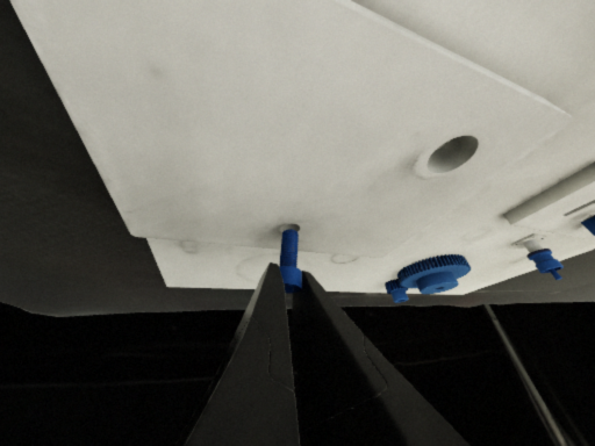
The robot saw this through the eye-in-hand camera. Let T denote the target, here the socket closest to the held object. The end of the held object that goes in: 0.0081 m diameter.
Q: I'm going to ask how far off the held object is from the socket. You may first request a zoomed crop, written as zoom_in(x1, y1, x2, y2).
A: zoom_in(220, 210, 340, 330)
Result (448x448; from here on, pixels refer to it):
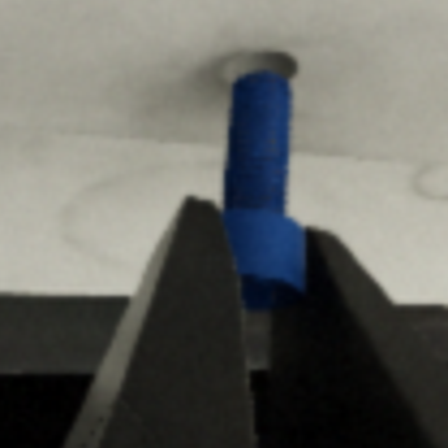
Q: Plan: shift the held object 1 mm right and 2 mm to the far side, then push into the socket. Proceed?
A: Not yet. Swing the held object's rear end 7 deg right, pivoting on its leading end. Then make that move, and push it straight in.
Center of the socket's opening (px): (266, 70)
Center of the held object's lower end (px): (262, 88)
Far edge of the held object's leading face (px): (263, 104)
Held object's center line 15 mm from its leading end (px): (255, 190)
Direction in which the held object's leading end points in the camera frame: [0.04, -0.81, 0.59]
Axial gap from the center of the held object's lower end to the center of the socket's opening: 4 mm
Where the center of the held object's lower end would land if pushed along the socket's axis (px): (260, 63)
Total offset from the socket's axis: 2 mm
